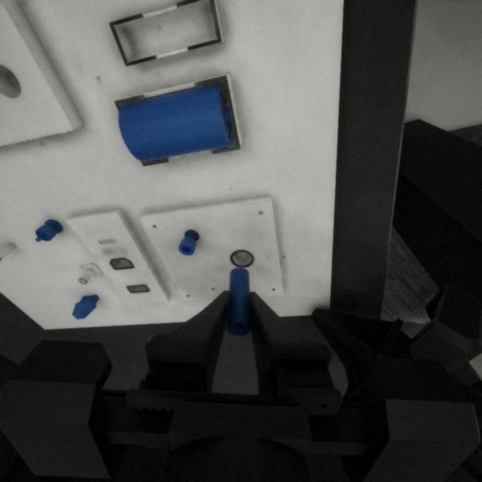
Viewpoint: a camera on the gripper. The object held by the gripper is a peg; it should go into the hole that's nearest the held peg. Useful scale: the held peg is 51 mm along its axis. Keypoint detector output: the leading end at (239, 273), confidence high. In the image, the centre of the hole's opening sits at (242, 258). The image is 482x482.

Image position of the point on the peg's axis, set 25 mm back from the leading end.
(238, 298)
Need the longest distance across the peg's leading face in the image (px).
19
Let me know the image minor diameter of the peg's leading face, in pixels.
13
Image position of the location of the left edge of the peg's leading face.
(229, 273)
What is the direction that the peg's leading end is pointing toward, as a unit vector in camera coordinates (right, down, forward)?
[0.02, -0.63, 0.78]
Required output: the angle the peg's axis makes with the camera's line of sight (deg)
47
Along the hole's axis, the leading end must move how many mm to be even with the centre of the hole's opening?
22.1 mm
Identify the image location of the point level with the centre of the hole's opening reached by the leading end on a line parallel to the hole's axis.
(241, 256)
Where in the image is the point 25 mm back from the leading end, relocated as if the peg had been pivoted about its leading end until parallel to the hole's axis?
(237, 298)
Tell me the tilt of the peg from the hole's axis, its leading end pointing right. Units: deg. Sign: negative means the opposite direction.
-3
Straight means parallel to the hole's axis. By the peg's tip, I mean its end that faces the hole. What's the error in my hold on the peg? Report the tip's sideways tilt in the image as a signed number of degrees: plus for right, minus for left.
-3°
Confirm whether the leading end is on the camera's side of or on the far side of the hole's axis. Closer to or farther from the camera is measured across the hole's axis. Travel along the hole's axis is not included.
camera's side
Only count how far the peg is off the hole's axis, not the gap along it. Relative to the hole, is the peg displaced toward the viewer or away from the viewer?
Toward the viewer
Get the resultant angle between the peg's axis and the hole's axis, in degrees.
3
